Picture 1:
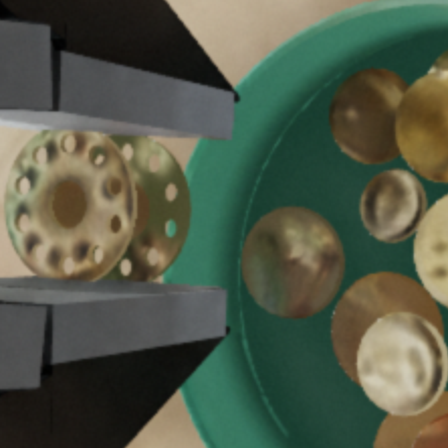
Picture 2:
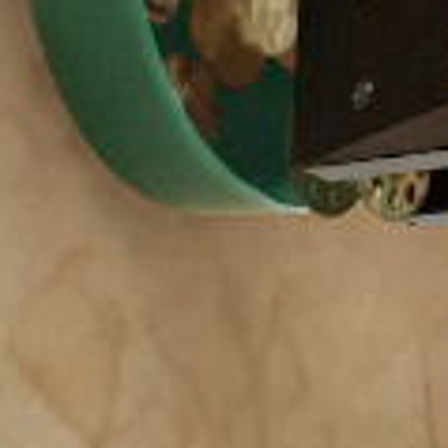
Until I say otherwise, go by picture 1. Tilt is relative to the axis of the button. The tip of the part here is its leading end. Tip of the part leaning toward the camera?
Yes
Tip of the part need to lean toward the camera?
No
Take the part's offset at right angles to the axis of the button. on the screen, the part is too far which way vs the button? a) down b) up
b
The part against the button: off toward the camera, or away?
away
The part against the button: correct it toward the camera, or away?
toward the camera
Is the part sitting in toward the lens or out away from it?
out
